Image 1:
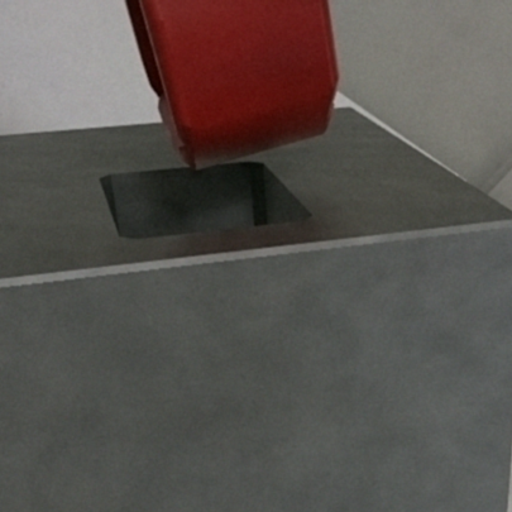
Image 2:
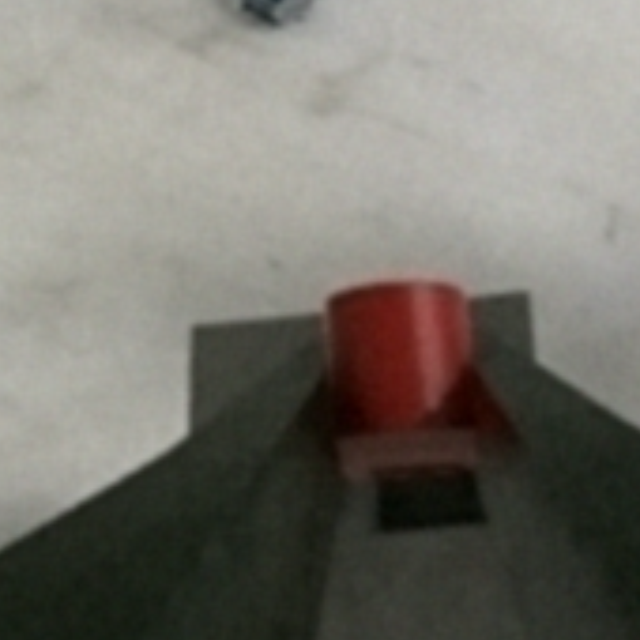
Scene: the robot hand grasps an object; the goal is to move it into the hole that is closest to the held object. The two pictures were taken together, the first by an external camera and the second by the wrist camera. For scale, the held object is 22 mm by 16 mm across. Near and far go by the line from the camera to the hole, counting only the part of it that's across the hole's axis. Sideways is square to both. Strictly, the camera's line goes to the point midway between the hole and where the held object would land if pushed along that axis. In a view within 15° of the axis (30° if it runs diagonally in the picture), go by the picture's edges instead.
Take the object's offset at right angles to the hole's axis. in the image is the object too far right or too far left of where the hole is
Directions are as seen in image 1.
too far right

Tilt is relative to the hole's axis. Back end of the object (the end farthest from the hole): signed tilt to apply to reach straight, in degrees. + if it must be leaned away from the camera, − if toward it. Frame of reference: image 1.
9°

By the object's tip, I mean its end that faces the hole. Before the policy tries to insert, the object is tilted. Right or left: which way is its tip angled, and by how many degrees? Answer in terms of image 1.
Right, 9 degrees

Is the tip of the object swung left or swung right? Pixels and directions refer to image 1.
It's swung right.

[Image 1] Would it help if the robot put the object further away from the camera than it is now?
No
